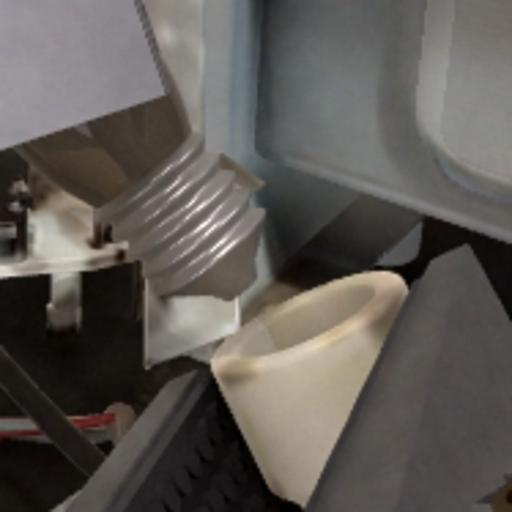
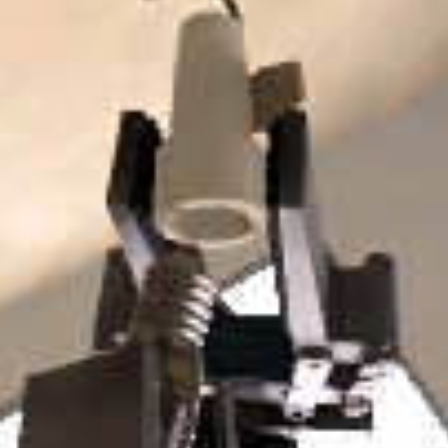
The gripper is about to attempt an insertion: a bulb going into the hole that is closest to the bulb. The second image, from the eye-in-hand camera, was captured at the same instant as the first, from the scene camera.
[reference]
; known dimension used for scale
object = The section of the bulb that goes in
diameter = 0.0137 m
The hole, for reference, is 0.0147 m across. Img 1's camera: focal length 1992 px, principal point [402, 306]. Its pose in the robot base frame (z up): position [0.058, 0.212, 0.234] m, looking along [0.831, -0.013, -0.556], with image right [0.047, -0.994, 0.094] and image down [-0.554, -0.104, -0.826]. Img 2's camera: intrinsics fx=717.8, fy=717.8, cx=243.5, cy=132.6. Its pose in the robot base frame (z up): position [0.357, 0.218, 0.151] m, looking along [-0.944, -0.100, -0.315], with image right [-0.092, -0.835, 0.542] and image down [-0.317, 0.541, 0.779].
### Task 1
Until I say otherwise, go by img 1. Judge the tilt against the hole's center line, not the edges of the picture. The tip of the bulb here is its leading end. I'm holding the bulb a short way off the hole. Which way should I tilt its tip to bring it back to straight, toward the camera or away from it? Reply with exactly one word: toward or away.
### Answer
away
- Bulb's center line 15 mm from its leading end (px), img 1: [149, 175]
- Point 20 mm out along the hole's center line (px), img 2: [210, 330]
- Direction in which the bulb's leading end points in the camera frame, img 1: [0.61, 0.76, 0.22]
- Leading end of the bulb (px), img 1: [243, 290]
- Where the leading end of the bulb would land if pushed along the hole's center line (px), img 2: [188, 228]
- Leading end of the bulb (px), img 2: [187, 253]
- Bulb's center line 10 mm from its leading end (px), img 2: [173, 305]
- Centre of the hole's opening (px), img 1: [304, 318]
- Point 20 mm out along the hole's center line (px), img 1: [221, 141]
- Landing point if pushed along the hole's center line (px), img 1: [264, 335]
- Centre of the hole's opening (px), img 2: [210, 225]
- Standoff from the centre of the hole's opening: 0.005 m

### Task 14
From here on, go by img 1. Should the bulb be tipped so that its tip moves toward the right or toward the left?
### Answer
Its tip should move toward the left.
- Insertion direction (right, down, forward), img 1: [0.40, 0.88, 0.27]
